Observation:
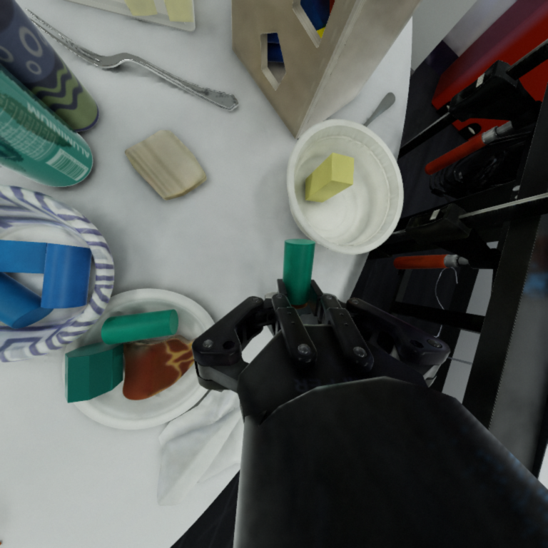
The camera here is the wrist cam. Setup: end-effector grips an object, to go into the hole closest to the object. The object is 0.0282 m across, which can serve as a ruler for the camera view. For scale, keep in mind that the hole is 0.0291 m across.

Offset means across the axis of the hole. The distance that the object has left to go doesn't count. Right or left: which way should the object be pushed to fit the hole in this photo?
It should be pushed to the left.
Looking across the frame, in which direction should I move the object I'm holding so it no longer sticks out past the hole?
To the left.
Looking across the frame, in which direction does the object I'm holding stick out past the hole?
To the right.
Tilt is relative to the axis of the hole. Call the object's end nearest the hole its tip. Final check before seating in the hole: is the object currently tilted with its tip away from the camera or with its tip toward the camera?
It is tilted with its tip 5.8° away from the camera.
